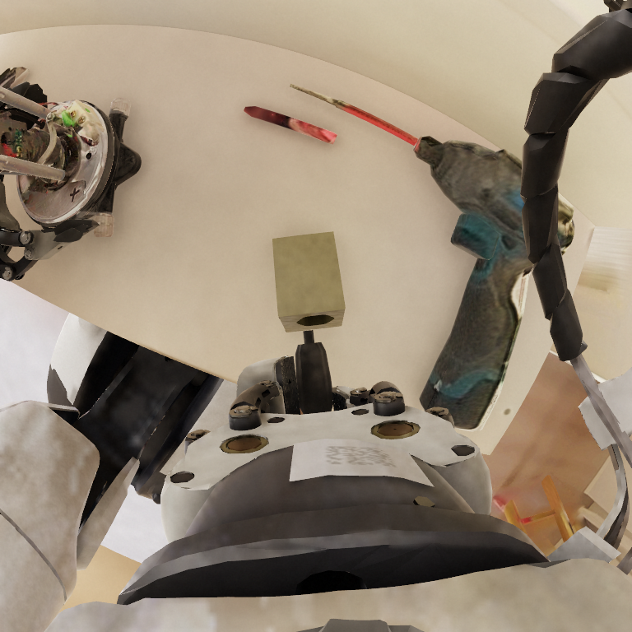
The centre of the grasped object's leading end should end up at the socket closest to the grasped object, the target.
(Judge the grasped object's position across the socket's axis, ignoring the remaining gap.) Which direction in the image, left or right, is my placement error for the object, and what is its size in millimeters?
Left, 4.7 mm
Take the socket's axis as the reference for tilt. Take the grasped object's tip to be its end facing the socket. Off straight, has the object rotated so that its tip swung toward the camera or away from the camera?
Toward the camera
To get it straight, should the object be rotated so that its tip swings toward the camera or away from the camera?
Away from the camera
